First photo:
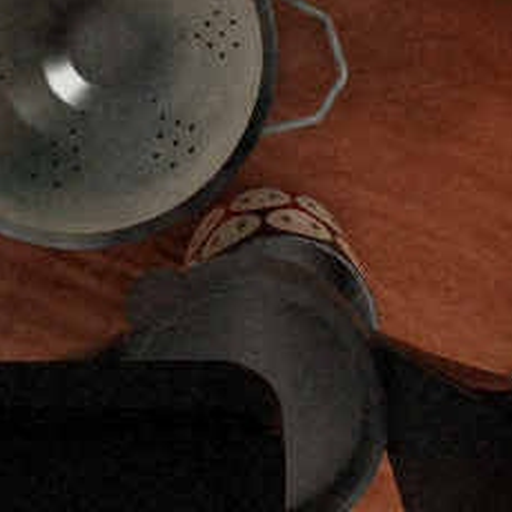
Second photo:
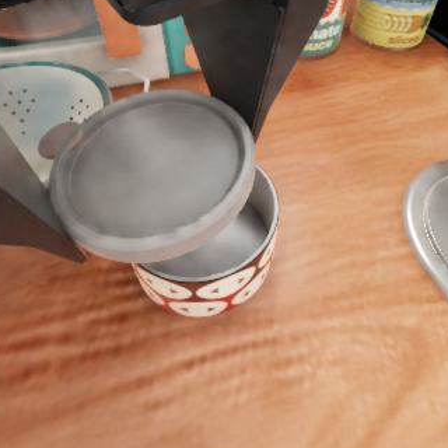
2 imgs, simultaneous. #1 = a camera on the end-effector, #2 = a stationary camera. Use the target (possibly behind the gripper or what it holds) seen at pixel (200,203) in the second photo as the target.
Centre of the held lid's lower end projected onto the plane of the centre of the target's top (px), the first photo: (243, 316)
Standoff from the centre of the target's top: 22 mm
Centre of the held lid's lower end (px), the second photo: (159, 169)
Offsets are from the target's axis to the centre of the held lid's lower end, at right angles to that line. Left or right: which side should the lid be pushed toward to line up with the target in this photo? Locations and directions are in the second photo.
right
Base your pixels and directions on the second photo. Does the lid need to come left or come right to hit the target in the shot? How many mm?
Right, 12 mm
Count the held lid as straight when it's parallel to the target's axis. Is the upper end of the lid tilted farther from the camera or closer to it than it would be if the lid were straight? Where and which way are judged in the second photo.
closer
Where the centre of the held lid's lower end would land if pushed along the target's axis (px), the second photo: (168, 206)
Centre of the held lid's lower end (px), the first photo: (248, 381)
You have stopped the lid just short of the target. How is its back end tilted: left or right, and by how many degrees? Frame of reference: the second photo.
Left, 4°
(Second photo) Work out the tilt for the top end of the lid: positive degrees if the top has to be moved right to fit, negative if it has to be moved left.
+4°
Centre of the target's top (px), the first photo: (278, 336)
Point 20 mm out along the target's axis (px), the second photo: (196, 171)
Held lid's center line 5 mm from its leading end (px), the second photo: (156, 160)
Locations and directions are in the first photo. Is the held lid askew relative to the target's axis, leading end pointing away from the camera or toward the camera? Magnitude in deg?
0°
